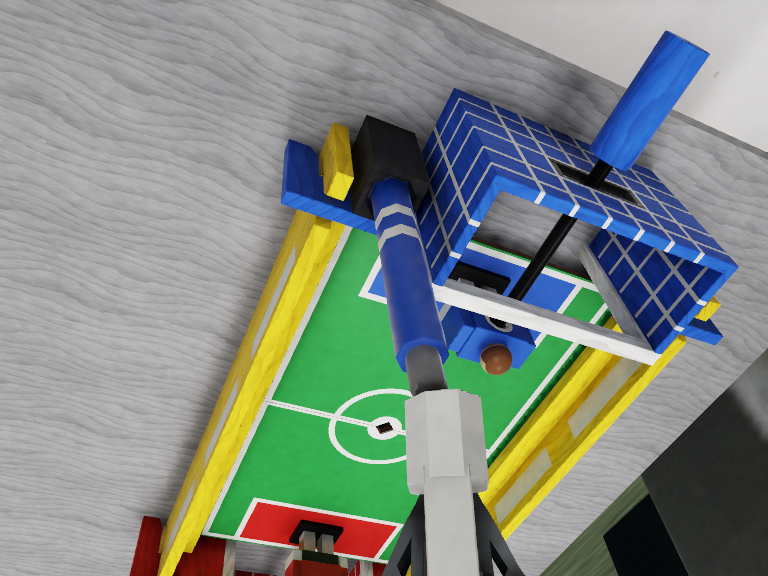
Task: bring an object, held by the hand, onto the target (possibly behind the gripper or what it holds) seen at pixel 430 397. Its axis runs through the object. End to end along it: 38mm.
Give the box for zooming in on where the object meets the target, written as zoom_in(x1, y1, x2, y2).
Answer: zoom_in(340, 310, 570, 540)
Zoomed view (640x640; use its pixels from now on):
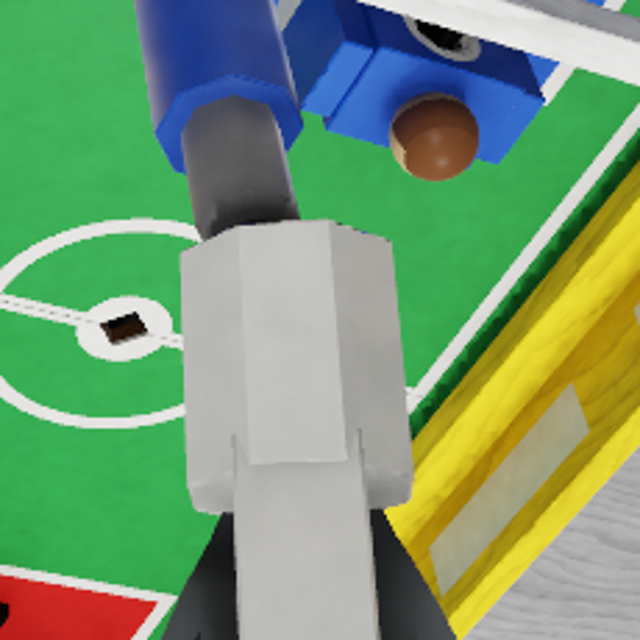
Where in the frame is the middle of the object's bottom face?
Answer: [286, 259]
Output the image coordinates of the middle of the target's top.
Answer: [252, 244]
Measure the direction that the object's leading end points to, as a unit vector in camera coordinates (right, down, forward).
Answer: [-0.01, -0.85, 0.52]
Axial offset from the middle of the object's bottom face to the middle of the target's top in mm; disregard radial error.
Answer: 4 mm
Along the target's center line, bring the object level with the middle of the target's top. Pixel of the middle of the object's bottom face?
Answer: [278, 225]
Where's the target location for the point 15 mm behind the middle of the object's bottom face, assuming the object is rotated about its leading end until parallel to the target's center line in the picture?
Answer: [320, 417]
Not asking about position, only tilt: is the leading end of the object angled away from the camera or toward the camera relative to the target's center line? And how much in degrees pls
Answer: 20 deg toward
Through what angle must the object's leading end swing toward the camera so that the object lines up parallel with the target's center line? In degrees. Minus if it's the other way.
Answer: -20
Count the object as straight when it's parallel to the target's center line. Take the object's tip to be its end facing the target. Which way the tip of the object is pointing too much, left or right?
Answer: It points too much to the right.
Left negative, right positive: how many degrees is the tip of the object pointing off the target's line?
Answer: 8°
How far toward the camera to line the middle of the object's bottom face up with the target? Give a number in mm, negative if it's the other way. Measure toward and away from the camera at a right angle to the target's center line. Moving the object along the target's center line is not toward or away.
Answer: -1
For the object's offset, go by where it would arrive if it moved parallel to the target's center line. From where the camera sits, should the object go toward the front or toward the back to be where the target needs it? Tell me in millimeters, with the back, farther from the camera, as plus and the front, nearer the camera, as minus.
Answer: +1 mm
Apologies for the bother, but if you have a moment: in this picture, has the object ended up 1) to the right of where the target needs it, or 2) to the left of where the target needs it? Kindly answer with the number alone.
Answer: 1
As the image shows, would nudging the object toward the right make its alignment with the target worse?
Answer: Yes
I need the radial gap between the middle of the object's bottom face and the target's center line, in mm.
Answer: 3
